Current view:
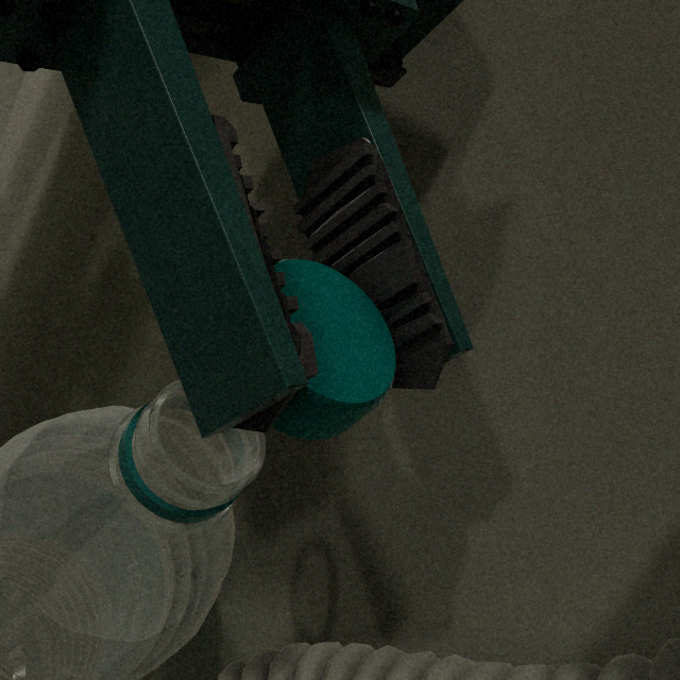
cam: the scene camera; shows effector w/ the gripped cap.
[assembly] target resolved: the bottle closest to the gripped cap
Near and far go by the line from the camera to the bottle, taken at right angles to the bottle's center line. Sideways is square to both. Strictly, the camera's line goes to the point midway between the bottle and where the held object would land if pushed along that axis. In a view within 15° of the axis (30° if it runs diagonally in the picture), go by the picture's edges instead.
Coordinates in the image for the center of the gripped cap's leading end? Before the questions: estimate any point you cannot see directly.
(293, 361)
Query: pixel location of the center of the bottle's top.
(211, 431)
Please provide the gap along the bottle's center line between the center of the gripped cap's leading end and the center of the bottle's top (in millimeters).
33
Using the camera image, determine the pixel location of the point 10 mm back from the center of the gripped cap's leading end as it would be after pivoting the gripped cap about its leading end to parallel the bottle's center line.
(323, 333)
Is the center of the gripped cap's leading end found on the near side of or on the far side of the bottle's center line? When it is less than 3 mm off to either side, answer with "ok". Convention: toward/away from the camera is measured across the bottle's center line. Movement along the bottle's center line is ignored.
ok
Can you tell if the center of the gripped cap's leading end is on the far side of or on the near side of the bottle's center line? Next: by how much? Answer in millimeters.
1 mm to the near side
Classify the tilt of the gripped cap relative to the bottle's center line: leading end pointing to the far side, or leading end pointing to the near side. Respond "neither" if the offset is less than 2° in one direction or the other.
neither
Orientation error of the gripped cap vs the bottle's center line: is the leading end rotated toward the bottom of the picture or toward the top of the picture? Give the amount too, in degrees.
1° up
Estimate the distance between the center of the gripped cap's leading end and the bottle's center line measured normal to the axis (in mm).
2
